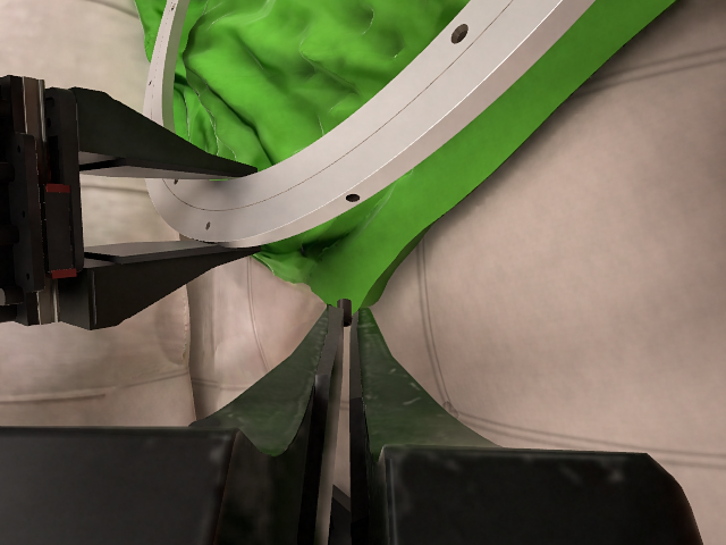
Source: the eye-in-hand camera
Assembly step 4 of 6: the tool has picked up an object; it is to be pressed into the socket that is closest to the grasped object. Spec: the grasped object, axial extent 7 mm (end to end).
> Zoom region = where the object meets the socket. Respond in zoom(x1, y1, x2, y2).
zoom(260, 160, 460, 360)
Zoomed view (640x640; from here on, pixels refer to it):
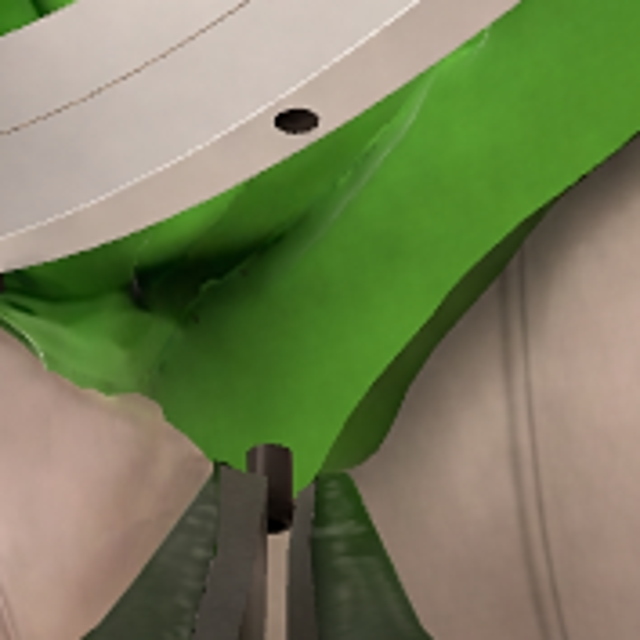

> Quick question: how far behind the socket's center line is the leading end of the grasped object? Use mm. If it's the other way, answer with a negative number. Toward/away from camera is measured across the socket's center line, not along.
4

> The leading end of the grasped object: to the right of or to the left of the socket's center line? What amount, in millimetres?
Left, 3 mm
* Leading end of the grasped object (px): (269, 454)
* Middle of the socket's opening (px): (297, 121)
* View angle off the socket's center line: 57°
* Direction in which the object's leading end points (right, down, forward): [-0.03, -0.87, 0.49]
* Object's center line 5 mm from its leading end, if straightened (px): (270, 505)
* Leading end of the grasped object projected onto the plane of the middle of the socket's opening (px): (263, 146)
